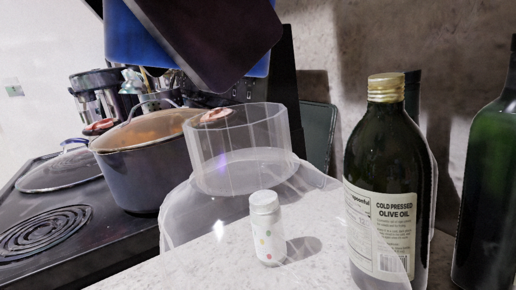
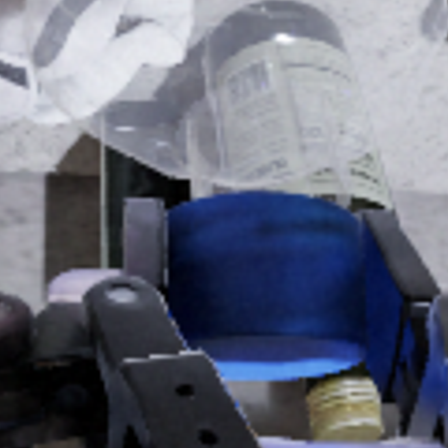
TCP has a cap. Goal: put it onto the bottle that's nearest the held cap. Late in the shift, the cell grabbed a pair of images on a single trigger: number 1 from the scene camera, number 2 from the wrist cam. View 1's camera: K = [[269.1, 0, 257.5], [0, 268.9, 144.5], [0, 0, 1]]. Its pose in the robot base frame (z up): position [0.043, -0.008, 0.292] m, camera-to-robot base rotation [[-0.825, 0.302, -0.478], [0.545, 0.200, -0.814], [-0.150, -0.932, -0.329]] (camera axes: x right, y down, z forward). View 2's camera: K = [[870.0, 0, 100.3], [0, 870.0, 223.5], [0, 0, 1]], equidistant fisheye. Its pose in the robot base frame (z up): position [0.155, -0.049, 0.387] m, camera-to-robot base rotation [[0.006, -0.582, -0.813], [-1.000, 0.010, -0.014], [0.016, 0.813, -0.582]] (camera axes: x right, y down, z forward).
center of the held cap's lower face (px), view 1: [192, 70]
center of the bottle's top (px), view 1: [234, 114]
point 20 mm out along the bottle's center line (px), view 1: [223, 54]
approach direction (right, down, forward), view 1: [0.15, 0.93, 0.33]
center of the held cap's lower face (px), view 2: [255, 230]
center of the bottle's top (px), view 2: [273, 204]
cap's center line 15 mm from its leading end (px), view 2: [256, 303]
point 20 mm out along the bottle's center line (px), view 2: [286, 280]
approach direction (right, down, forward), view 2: [-0.02, -0.81, 0.58]
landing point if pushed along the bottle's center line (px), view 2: [245, 163]
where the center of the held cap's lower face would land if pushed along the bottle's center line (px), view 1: [205, 129]

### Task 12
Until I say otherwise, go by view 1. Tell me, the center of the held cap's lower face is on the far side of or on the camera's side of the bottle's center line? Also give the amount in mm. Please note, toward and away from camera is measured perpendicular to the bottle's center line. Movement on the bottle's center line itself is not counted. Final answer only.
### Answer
14 mm to the camera's side

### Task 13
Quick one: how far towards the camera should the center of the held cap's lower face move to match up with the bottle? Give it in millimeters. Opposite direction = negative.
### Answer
-14

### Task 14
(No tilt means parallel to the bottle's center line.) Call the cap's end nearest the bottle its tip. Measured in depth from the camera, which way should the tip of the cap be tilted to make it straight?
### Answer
Away from the camera

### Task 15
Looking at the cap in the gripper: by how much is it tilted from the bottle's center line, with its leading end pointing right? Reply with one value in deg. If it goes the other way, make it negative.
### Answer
-15

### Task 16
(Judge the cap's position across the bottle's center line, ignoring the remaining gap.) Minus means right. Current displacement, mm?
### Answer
10 mm

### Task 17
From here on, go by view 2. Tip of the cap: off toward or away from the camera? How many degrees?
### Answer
Toward, 14°

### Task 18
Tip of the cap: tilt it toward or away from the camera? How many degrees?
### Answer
Away, 14°
